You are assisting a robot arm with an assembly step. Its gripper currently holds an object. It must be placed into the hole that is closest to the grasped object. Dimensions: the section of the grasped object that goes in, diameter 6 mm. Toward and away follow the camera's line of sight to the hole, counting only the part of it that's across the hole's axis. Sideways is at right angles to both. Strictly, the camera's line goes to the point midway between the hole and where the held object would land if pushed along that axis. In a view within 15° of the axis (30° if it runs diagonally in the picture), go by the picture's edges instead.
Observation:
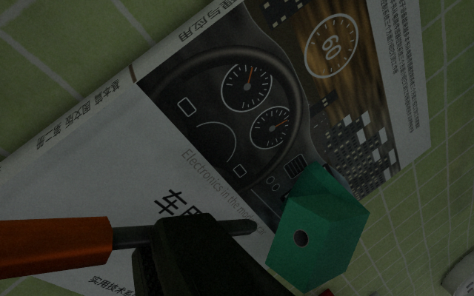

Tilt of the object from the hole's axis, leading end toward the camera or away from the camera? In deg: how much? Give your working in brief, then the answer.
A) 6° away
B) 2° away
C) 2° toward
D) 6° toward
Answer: If it were straight, the object would be seen about 40° from end-on
It's seen about 42° from end-on
Its rear end leans 42 - 40 = 2° away from the camera, so its leading end points toward the camera
Final answer: C
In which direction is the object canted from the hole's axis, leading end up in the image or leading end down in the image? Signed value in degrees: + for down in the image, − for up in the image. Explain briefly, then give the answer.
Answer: Leading end at (253, 226)
50 mm back along its center line: (137, 236)
If it were straight, that would be at (141, 248)
The difference has a component of 12.5 px up in the image
At about 3.63 px/mm, that's 12.5 / 3.63 = 3.4 mm
Its rear end leans asin(3.4 / 50) = 4° that way, so its leading end points down in the image
Final answer: 4
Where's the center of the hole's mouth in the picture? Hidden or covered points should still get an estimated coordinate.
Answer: (300, 238)
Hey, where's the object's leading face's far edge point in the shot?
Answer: (249, 227)
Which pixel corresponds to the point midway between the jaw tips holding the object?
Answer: (176, 235)
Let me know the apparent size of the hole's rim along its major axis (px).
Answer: 17
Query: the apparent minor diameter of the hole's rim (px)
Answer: 13
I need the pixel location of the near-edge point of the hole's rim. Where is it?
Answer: (307, 236)
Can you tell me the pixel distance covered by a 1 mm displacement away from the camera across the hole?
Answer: 1.9
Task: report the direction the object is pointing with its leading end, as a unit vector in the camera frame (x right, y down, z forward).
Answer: [0.70, 0.11, 0.71]
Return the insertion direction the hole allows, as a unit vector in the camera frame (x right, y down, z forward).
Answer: [0.66, 0.05, 0.75]
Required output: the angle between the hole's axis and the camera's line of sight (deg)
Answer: 33
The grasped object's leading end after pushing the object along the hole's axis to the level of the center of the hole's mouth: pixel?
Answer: (293, 218)
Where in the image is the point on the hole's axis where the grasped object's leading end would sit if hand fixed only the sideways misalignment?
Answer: (261, 249)
